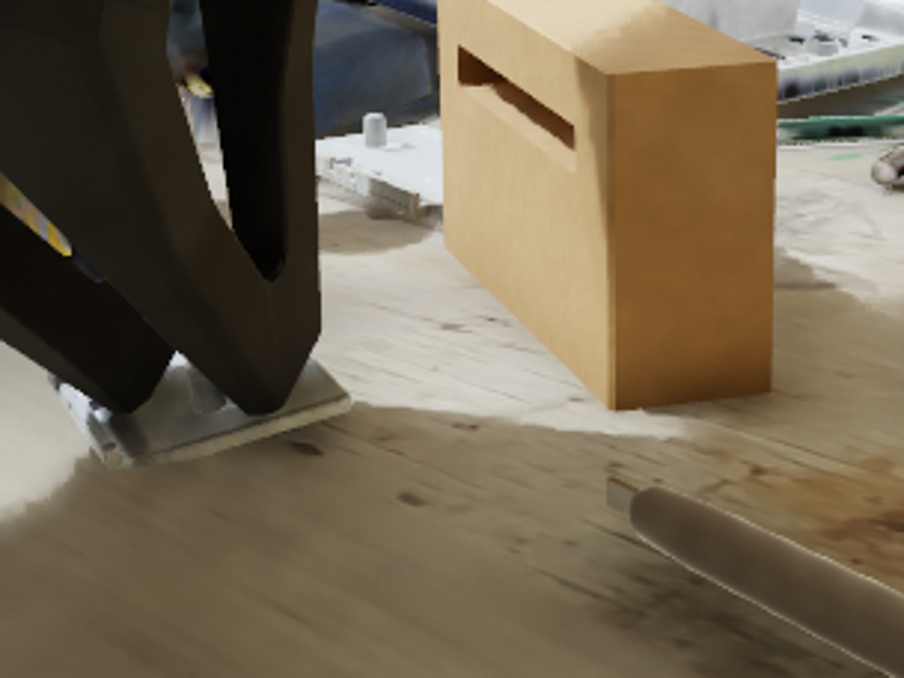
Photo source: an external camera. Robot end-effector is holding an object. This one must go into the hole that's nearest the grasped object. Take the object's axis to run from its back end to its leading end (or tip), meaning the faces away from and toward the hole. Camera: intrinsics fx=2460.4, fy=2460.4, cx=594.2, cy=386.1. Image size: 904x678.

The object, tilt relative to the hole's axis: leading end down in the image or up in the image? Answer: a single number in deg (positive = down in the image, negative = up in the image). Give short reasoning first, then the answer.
Leading end at x=296, y=342
20 mm back along its center line: x=125, y=390
If it were straight, that would be at x=119, y=361
The difference has a component of 28.9 px down in the image
At about 8.99 px/mm, that's 28.9 / 8.99 = 3.2 mm
Its back end leans asin(3.2 / 20) = 9° that way, so its leading end points up in the image
=> -9
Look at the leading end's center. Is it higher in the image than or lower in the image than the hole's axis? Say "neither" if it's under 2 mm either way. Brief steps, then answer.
Leading end at x=296, y=342, hole at x=512, y=104
Gap along the axis ≈ 29.3 mm
Pushed straight in, it lands at x=542, y=315
Its miss has a component of 212.9 px down in the image
Scale that way ≈ 8.53 px/mm
Offset = 212.9 / 8.53 = 25.0 mm
=> lower
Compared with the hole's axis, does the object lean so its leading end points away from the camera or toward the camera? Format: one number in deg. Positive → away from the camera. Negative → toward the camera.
1
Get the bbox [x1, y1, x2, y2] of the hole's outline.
[457, 43, 575, 175]
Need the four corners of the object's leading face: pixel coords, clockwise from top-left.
x=246, y=284, x=351, y=393, x=354, y=408, x=249, y=298
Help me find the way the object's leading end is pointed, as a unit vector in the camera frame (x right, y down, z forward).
[0.91, -0.27, 0.31]
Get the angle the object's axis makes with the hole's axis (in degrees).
9
